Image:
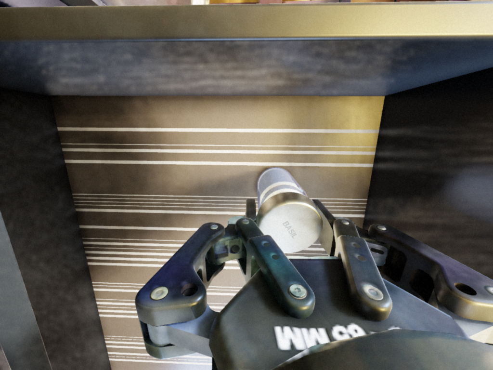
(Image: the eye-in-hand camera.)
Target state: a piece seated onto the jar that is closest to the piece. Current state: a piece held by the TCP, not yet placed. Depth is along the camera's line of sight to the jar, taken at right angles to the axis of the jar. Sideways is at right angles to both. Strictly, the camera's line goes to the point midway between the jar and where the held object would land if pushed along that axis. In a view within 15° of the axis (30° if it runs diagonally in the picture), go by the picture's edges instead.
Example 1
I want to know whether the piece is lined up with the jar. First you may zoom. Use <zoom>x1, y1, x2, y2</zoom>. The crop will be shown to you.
<zoom>230, 150, 330, 250</zoom>
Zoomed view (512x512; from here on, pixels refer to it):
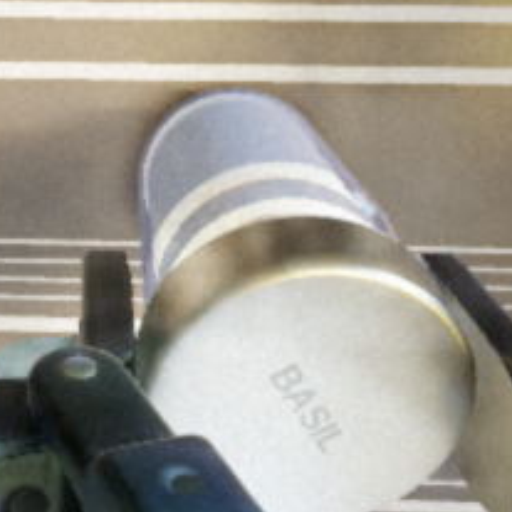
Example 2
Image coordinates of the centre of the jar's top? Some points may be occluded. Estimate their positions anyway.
(274, 291)
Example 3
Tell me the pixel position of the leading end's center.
(289, 347)
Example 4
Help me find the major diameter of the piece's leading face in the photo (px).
313 px
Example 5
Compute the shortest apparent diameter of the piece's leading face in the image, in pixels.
247 px
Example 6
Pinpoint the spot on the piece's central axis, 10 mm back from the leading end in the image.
(303, 391)
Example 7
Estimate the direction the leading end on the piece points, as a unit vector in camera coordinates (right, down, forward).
[-0.02, -0.46, 0.89]
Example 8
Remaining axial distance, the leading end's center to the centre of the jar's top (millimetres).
24.2 mm
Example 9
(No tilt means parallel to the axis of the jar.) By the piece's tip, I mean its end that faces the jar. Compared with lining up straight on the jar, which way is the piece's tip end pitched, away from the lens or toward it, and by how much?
Toward the lens, 13°
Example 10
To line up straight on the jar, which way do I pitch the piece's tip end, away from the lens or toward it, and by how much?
Away from the lens, 13°
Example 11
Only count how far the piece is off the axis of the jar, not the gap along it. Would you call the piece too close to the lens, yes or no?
Yes
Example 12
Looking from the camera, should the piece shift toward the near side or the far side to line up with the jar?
Far side
